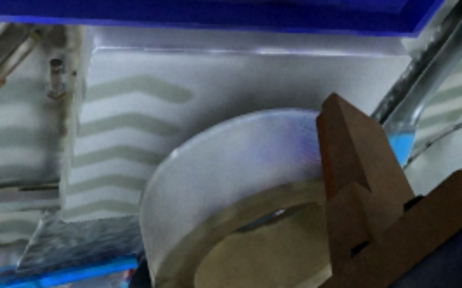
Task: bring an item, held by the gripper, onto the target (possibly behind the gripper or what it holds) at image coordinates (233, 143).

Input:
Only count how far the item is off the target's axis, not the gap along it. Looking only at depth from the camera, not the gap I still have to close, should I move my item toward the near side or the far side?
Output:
Toward the near side.

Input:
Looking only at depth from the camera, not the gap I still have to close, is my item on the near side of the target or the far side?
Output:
It's on the far side.

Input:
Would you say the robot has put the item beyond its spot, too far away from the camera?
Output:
Yes

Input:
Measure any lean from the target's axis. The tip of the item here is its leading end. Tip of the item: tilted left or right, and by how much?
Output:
Left by 2.5°

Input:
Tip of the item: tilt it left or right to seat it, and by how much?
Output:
Right by 2.5°

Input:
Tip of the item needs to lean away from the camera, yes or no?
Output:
No

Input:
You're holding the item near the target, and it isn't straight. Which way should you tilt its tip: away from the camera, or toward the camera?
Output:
toward

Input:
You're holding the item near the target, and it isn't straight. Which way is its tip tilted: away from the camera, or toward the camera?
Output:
away
